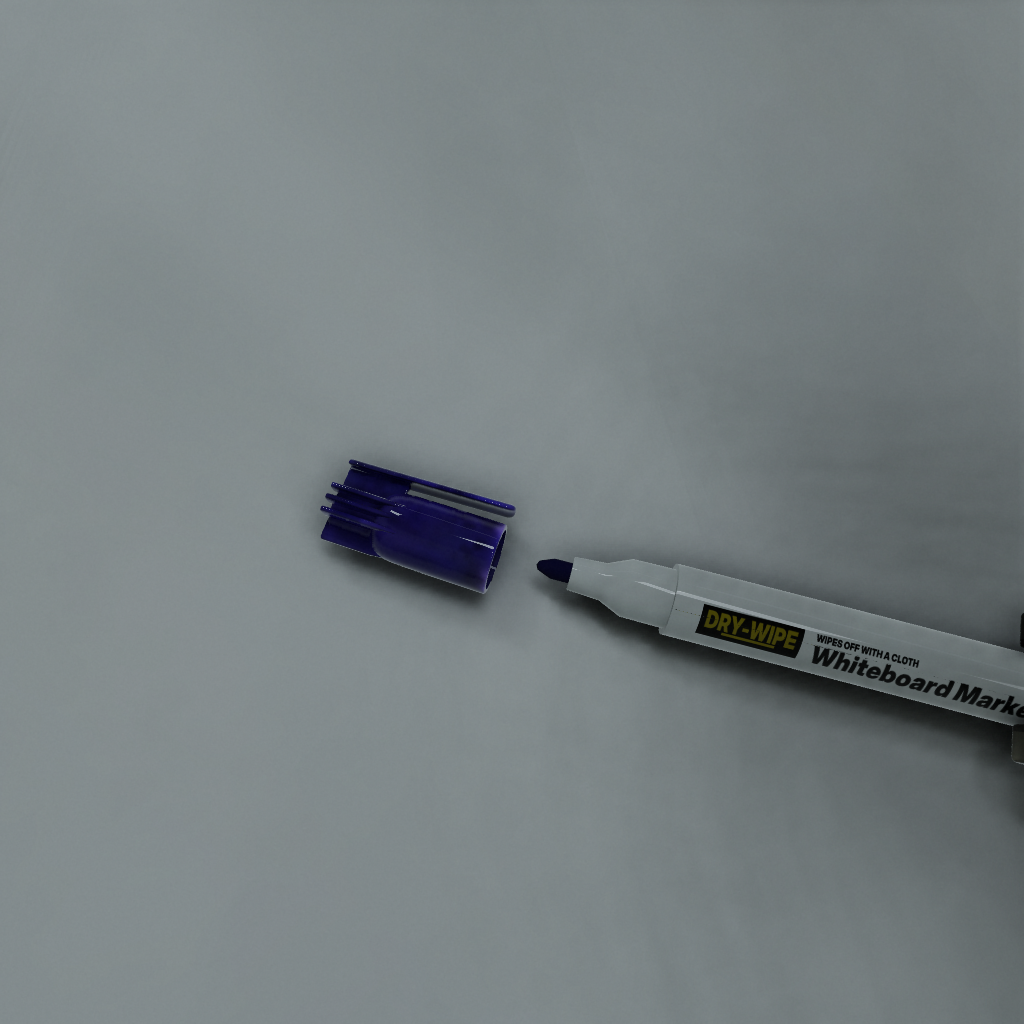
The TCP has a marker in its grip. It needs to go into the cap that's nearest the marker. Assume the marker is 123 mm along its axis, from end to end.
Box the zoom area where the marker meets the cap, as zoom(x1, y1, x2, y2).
zoom(410, 410, 670, 670)
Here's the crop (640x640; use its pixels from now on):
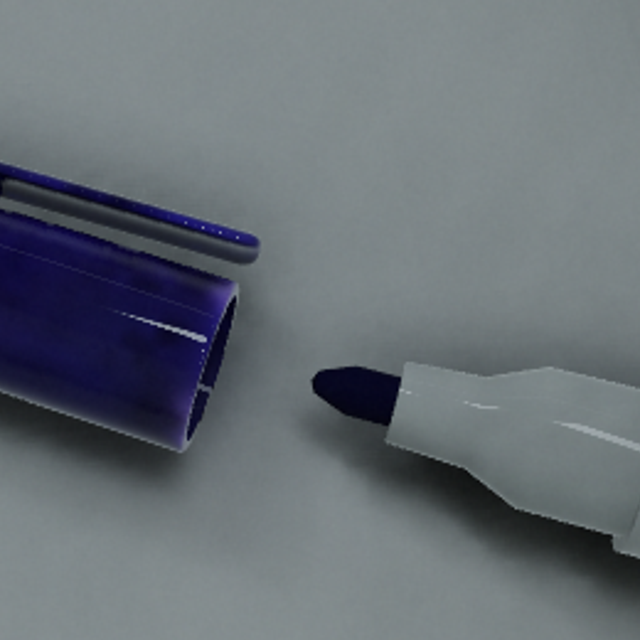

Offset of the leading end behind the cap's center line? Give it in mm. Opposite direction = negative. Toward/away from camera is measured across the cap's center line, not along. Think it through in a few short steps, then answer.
Leading end at (311, 380), cap at (211, 367)
Gap along the axis ≈ 8.5 mm
Pushed straight in, it lands at (217, 349)
Its miss has a component of 0.4 px away from the viewer
Scale that way ≈ 1.16 px/mm
Offset = 0.4 / 1.16 = 0.3 mm
=> 0.3

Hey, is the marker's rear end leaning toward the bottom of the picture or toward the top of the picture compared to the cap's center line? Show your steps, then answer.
Leading end at (311, 380)
20 mm back along its center line: (538, 438)
If it were straight, that would be at (534, 453)
The difference has a component of 14.9 px toward the top of the picture
At about 11.75 px/mm, that's 14.9 / 11.75 = 1.3 mm
Its rear end leans asin(1.3 / 20) = 4° that way, so its leading end points toward the bottom of the picture
=> Up

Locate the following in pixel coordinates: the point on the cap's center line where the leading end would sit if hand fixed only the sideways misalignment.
(304, 398)
